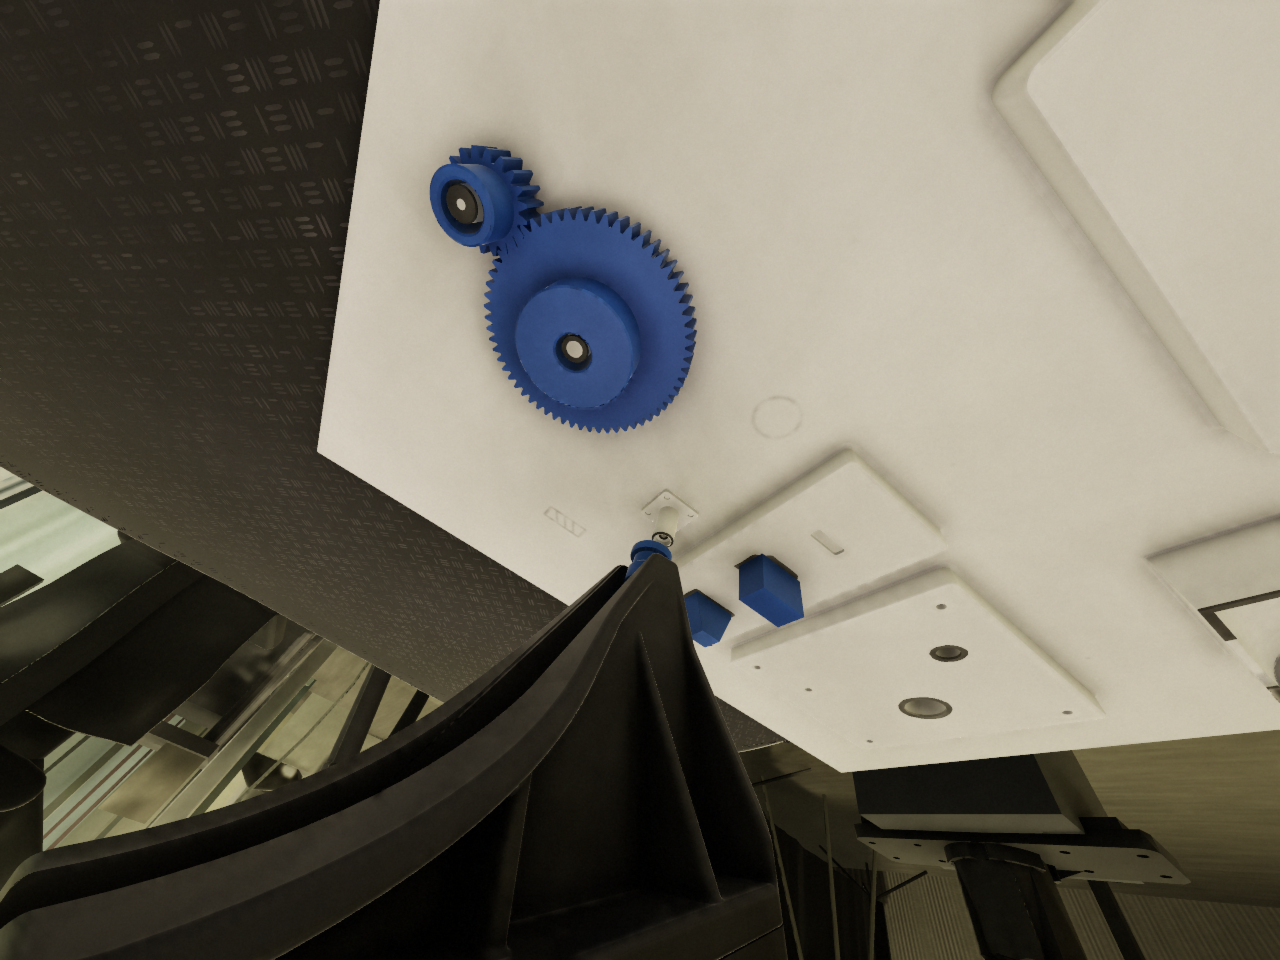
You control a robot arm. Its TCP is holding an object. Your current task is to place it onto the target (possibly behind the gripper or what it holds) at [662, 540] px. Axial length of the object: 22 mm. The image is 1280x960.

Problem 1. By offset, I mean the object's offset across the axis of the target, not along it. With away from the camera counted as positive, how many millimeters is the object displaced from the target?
-1.7 mm
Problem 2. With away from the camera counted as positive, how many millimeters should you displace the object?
1.7 mm
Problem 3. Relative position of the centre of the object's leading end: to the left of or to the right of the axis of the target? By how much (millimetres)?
left, 2.6 mm
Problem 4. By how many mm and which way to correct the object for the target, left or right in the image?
2.6 mm right
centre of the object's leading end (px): (651, 553)
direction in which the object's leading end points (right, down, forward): [0.22, -0.61, 0.76]
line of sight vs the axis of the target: 48°
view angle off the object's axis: 50°
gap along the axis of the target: 8.6 mm
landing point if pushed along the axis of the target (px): (656, 536)
